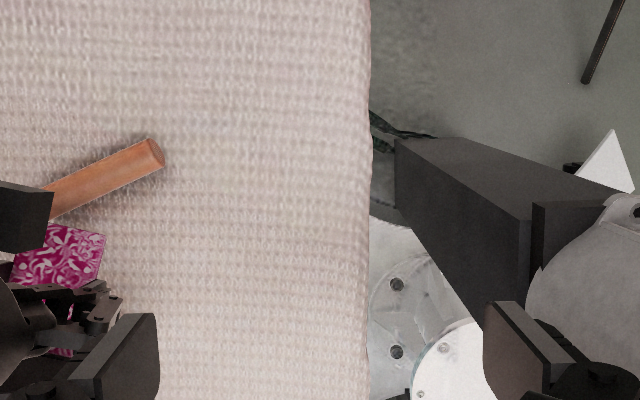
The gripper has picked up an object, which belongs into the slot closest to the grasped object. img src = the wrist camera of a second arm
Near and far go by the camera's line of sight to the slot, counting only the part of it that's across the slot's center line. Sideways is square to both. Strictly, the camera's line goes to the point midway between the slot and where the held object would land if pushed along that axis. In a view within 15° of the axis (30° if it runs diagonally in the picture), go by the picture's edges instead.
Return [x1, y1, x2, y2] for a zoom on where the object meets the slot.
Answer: [0, 160, 240, 400]
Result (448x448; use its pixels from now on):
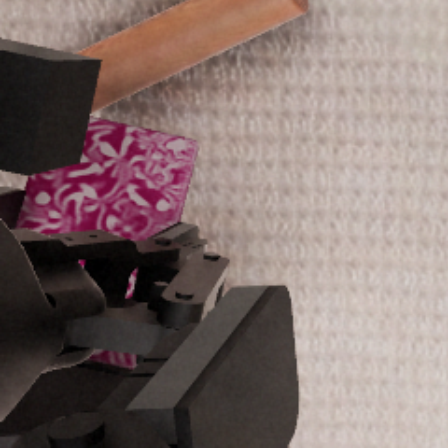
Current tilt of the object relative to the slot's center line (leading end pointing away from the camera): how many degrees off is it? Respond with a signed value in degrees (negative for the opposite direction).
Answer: -20
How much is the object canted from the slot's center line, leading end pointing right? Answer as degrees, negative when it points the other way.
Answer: -6
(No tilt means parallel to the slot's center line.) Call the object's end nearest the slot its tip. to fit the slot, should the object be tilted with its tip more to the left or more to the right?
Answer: right
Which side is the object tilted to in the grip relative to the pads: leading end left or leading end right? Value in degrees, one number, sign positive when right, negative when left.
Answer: 1
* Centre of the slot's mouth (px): (62, 360)
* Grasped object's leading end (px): (63, 356)
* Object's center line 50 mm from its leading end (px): (100, 220)
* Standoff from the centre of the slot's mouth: 2.0 mm
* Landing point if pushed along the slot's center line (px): (62, 361)
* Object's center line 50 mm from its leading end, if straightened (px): (83, 229)
